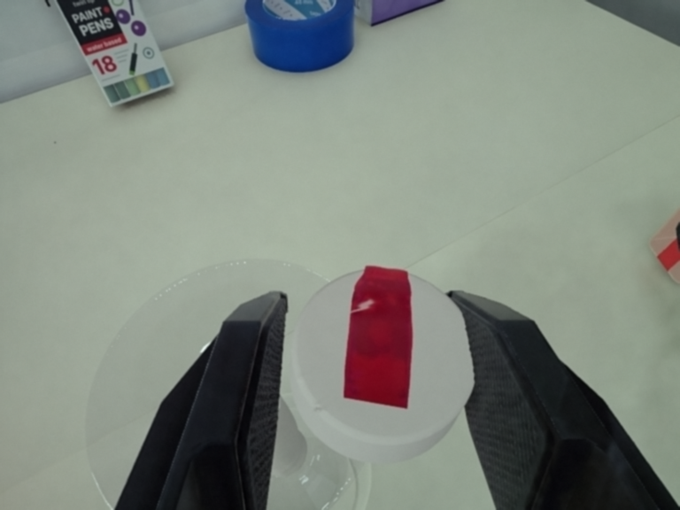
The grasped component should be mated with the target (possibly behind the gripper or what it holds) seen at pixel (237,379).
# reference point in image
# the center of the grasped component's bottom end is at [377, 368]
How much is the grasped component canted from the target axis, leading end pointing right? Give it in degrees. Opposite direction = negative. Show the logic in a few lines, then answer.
Leading end at [377, 368]
10 mm back along its center line: [382, 352]
If it were straight, that would be at [379, 351]
The difference has a component of 2.5 px right
At about 4.65 px/mm, that's 2.5 / 4.65 = 0.5 mm
Its tail end leans asin(0.5 / 10) = 3° that way, so its leading end points left
Answer: -3
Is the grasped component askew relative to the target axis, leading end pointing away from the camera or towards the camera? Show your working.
Leading end at [377, 368]
10 mm back along its center line: [382, 352]
If it were straight, that would be at [379, 351]
The difference has a component of 1.7 px towards the camera
At about 4.54 px/mm, that's 1.7 / 4.54 = 0.4 mm
Its tail end leans asin(0.4 / 10) = 2° that way, so its leading end points away from the camera
Answer: Away
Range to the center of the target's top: 11.0 cm
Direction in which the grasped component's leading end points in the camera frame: [-0.03, 0.56, 0.83]
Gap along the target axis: 2.4 mm
